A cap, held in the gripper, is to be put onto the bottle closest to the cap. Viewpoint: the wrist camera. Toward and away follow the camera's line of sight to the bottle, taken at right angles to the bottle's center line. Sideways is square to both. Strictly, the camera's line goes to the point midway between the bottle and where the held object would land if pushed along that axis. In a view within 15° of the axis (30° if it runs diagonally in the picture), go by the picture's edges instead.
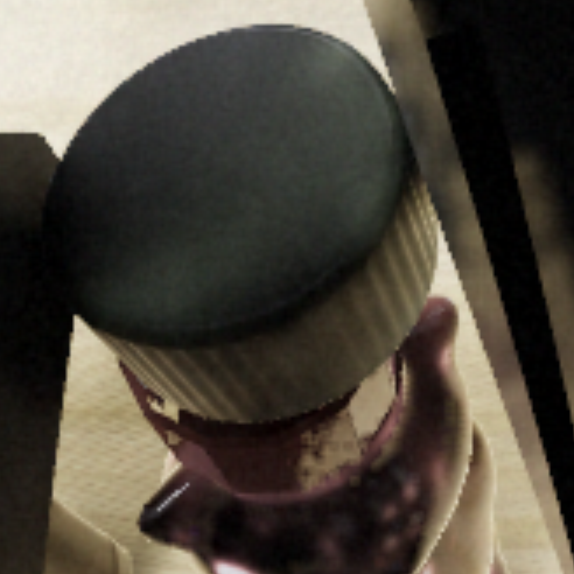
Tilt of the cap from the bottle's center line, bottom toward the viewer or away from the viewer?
Away
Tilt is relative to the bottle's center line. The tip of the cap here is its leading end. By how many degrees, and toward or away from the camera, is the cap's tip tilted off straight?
3 degrees, away from the camera.
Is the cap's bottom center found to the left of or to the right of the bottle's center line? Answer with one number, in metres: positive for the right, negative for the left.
0.005
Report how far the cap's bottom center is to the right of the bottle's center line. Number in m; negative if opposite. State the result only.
0.005
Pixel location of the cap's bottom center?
(269, 258)
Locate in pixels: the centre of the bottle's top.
(247, 324)
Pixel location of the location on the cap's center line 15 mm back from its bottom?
(223, 190)
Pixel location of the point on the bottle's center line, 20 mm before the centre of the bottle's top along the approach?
(206, 233)
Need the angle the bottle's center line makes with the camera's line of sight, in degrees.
32
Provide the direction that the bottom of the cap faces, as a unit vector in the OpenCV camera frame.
[0.25, 0.60, 0.76]
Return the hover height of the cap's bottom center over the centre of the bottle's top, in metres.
0.014
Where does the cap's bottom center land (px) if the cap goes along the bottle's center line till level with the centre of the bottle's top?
(292, 320)
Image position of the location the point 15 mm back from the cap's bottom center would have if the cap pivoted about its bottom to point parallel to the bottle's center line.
(239, 176)
